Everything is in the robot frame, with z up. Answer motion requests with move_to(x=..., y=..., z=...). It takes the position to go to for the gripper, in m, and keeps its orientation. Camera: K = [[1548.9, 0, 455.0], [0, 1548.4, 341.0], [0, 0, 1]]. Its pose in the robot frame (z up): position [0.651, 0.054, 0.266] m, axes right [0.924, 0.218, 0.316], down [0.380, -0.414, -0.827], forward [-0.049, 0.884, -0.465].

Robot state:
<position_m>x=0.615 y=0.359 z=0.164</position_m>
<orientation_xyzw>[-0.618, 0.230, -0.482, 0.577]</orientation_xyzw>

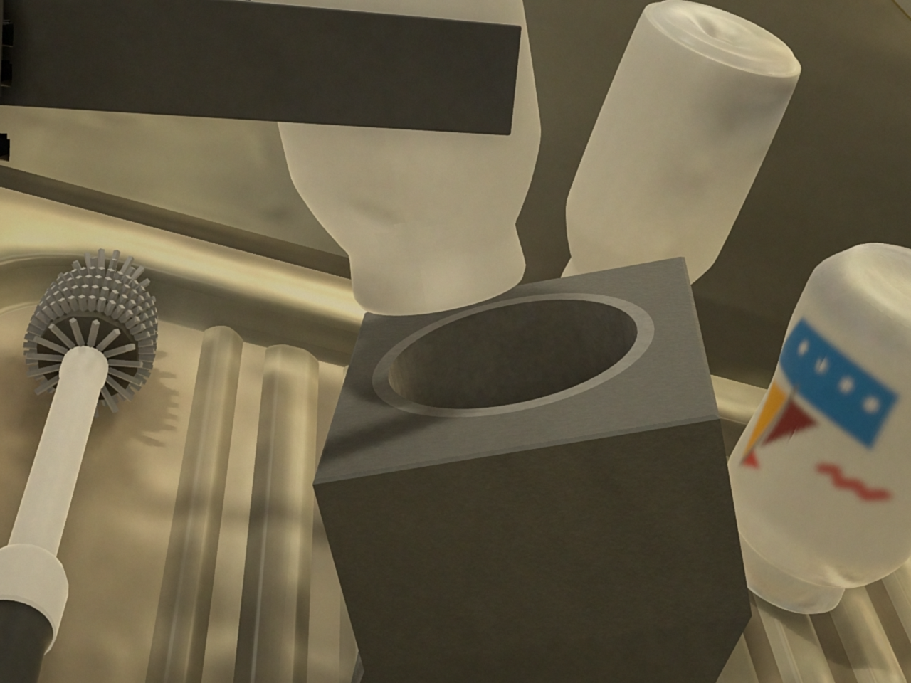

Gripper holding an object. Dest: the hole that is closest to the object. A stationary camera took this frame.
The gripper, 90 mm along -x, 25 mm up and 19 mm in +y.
move_to(x=0.525, y=0.378, z=0.189)
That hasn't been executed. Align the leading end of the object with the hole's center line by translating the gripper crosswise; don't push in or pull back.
move_to(x=0.625, y=0.361, z=0.170)
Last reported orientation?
[-0.618, 0.230, -0.482, 0.577]
